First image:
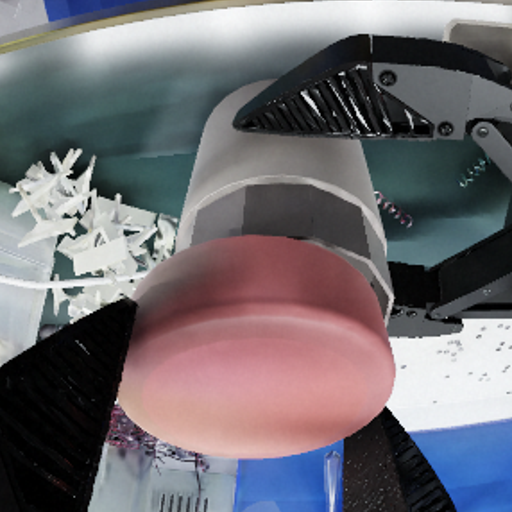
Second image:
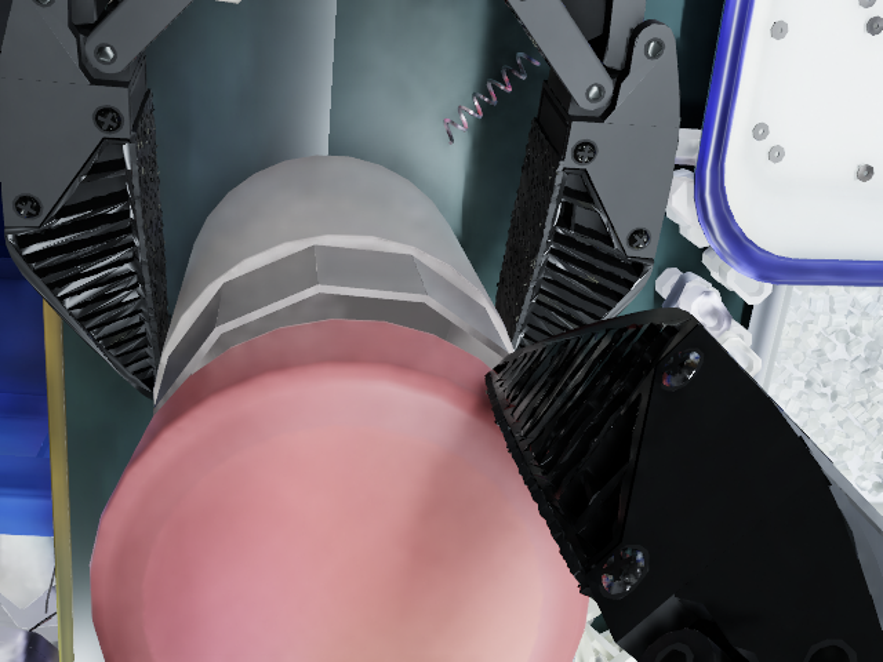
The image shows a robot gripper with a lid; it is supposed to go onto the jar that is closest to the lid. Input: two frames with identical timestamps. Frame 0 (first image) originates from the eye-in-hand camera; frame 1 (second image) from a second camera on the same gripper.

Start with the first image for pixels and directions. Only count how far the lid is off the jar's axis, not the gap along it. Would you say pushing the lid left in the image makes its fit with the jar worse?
Yes
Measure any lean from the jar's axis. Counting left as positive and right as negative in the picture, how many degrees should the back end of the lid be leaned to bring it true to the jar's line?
4°
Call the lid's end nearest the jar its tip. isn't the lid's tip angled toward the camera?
no
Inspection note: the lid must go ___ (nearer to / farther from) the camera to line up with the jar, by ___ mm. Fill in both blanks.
Nearer to, 1.0 mm
